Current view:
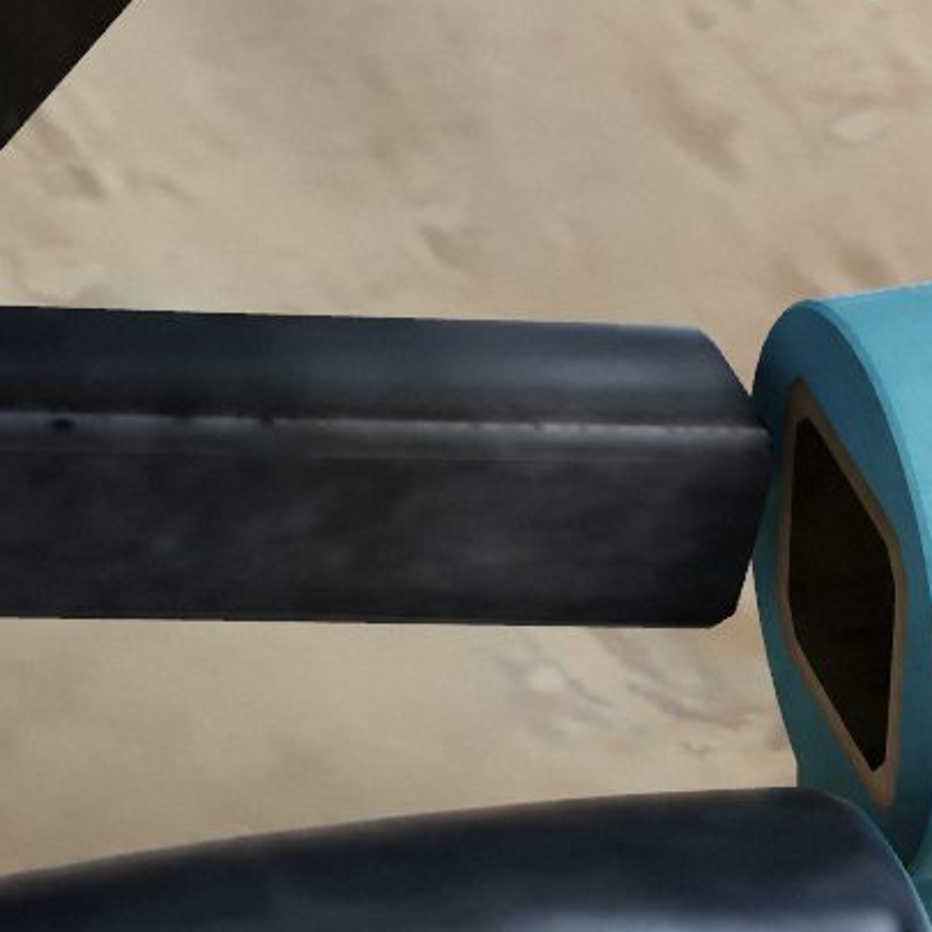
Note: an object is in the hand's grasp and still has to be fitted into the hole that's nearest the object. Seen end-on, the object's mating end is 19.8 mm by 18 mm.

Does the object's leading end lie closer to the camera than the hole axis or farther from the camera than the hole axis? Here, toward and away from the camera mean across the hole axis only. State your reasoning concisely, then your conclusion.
Leading end at [720, 477], hole at [840, 593]
Gap along the axis ≈ 4.9 mm
Pushed straight in, it lands at [780, 467]
Its miss has a component of 39.2 px farther from the camera
Scale that way ≈ 3.9 px/mm
Offset = 39.2 / 3.9 = 10.1 mm
Final answer: Farther

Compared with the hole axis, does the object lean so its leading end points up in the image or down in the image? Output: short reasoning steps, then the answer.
Leading end at [720, 477]
50 mm back along its center line: [101, 466]
If it were straight, that would be at [87, 575]
The difference has a component of 104.6 px up in the image
At about 13.43 px/mm, that's 104.6 / 13.43 = 7.8 mm
Its tail end leans asin(7.8 / 50) = 9° that way, so its leading end points down in the image
Final answer: Down

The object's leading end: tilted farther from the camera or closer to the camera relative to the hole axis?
Farther

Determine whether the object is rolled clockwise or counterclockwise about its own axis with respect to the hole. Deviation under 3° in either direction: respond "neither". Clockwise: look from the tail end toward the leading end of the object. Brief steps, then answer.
Across its leading end, its midline runs from [694, 576] to [746, 376]
Matched to the hole, that would run from [693, 574] to [747, 378]
So it's rolled about 1° counterclockwise
Final answer: neither

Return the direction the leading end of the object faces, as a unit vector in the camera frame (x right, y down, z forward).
[0.91, 0.00, 0.40]

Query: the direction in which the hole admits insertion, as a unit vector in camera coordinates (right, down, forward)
[0.94, -0.16, 0.29]
